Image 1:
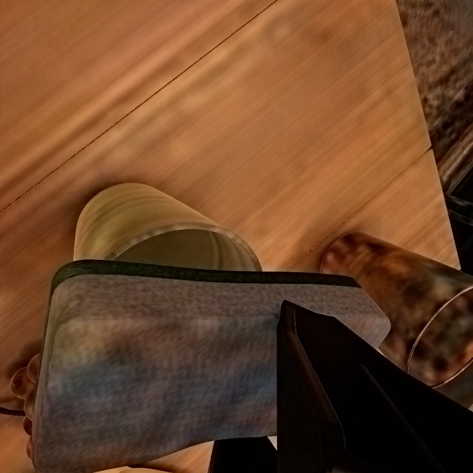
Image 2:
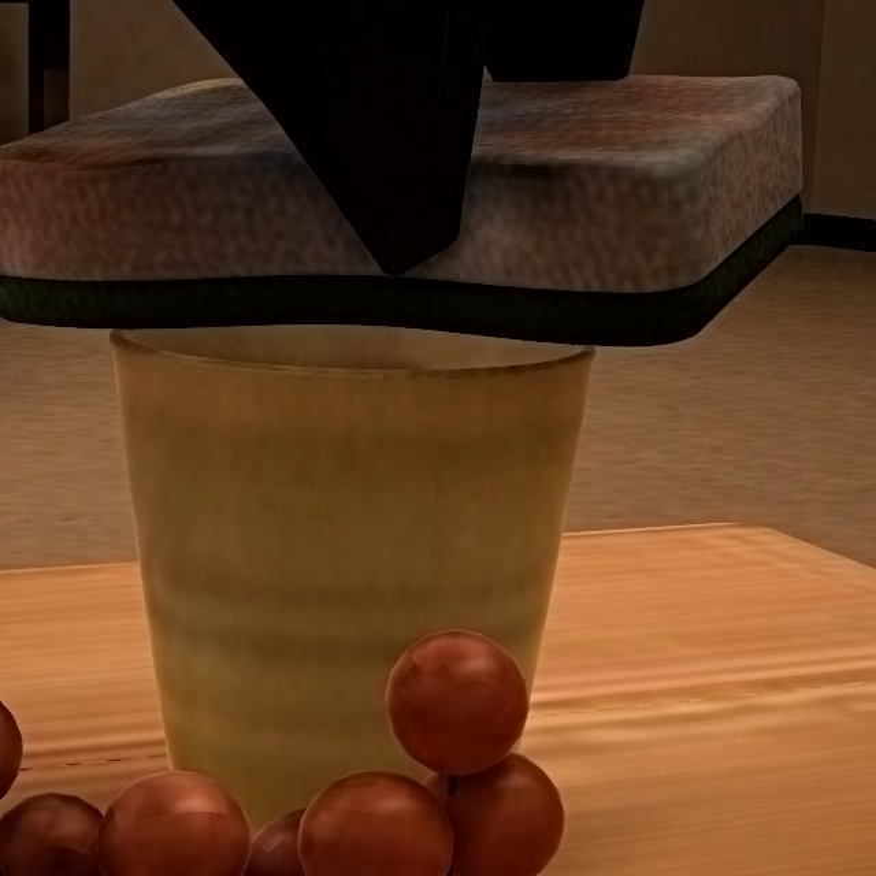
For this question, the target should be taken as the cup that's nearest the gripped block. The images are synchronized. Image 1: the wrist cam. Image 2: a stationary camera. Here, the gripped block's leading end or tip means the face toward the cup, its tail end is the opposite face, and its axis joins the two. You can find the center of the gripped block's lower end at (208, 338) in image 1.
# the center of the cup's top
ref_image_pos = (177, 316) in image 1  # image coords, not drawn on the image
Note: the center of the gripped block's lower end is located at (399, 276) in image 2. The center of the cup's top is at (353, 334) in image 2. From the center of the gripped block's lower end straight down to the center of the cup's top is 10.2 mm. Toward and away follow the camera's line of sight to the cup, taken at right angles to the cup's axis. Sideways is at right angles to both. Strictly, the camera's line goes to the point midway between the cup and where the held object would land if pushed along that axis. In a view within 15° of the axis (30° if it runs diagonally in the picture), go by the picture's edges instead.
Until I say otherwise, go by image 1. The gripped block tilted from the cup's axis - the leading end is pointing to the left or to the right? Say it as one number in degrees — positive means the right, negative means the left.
8
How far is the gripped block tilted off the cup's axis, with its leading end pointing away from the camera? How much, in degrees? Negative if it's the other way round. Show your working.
If it were straight, the gripped block would be seen about 46° from end-on
It's seen about 52° from end-on
Its tail end leans 52 - 46 = 6° further from the camera, so its leading end points nearer to the camera
So: -6
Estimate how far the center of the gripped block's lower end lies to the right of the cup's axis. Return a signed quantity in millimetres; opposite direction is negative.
5.3
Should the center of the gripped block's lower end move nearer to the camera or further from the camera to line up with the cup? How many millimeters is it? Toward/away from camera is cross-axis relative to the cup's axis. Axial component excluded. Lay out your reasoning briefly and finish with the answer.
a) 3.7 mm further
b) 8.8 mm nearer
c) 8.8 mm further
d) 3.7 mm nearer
Image 1: leading end at (208, 338), cup at (177, 316)
Image 2: leading end at (399, 276), cup at (353, 334)
Let g be the gap along the axis, d the offset away from image 1's camera, and s the offset to the right in image 1
s ≈ 5.3 mm
In image 1 it looks 13.2 mm out along the axis: 0.66 g + 0.75 d - 0.02 s = 13.2
In image 2 it looks 9.1 mm out along the axis: 0.99 g - 0.13 d + 0.03 s = 9.1
Solving: g = 10.2 mm, d = 8.8 mm
So: b
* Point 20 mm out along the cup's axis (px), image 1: (196, 349)
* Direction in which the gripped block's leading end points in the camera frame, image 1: [-0.35, -0.56, 0.75]
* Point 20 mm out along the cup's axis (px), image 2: (357, 208)
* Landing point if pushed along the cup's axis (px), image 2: (397, 342)
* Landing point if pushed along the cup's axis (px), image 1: (198, 323)
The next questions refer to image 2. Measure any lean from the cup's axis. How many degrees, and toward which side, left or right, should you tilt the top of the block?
7 degrees, right
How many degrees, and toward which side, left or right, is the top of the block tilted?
7 degrees, left
